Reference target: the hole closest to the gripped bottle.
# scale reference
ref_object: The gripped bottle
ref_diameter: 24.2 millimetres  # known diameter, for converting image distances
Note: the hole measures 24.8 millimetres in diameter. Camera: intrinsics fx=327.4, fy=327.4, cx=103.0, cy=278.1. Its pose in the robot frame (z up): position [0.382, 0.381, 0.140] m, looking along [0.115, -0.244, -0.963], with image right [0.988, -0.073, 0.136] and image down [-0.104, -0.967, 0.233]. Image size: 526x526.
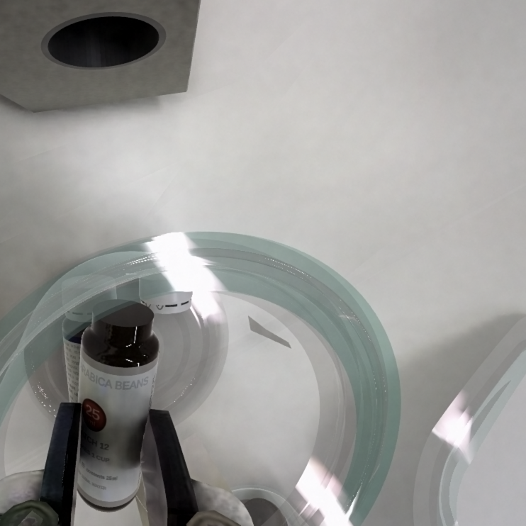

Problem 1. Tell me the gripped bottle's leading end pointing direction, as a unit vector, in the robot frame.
[0.12, 0.98, 0.12]

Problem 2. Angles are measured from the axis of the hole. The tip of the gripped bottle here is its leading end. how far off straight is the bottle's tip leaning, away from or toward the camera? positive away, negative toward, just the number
-5.9°

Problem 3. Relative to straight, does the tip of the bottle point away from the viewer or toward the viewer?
toward

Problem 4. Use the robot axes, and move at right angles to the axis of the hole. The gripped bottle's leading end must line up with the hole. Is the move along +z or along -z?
+z

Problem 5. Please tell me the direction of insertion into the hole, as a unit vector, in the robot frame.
[0.00, 1.00, 0.00]

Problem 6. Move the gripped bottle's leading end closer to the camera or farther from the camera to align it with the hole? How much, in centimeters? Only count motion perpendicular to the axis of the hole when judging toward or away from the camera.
0.74 cm closer

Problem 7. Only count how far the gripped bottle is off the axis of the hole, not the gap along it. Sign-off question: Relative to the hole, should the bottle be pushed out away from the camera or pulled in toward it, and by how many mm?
In toward the camera, 7.4 mm

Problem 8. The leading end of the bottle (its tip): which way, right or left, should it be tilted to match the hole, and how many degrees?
Left, 8.3°

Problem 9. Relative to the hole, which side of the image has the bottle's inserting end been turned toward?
Right

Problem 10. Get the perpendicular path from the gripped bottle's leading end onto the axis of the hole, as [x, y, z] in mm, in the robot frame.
[-2.1, 0.0, 7.1]
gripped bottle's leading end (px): (123, 311)
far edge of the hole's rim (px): (104, 67)
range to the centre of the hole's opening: 9.0 cm
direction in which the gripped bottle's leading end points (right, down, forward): [0.07, -0.94, -0.35]

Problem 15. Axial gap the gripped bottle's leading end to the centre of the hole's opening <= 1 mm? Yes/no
no
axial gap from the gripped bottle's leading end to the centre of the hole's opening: 6.63 cm
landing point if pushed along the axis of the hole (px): (107, 58)
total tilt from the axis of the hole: 10.1 degrees
